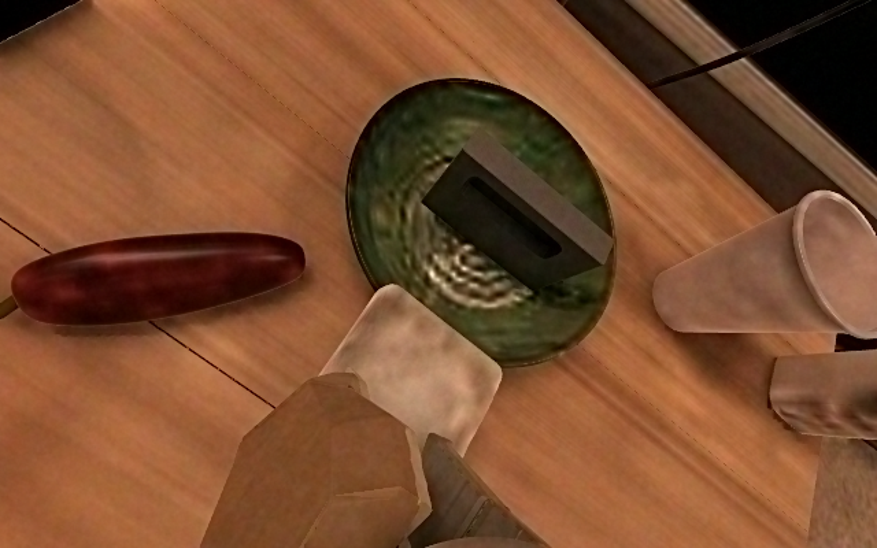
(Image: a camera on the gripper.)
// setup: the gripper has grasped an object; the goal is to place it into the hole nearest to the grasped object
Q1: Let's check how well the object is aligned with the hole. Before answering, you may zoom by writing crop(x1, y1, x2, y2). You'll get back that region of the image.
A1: crop(290, 0, 800, 510)
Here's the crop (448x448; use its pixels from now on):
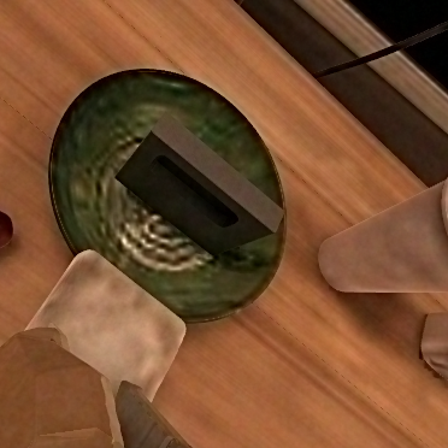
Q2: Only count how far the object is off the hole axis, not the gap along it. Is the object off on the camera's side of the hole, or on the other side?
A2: the camera's side
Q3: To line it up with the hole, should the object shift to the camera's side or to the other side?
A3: the other side
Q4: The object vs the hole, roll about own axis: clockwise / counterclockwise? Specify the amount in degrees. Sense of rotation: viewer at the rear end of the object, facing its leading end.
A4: clockwise, 5°
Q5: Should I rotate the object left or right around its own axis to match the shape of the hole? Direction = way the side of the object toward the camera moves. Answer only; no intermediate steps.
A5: left
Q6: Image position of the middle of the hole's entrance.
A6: (193, 193)
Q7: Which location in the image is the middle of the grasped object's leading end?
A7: (136, 287)
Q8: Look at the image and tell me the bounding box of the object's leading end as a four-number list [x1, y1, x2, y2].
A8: [85, 248, 184, 323]
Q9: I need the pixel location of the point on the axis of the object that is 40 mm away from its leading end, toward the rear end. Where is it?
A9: (95, 354)
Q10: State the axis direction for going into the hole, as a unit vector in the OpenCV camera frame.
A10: [0.50, -0.76, 0.41]
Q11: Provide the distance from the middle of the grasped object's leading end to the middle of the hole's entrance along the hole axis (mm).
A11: 91.2 mm
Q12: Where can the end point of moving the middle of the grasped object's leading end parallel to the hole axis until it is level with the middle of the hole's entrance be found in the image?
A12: (206, 171)
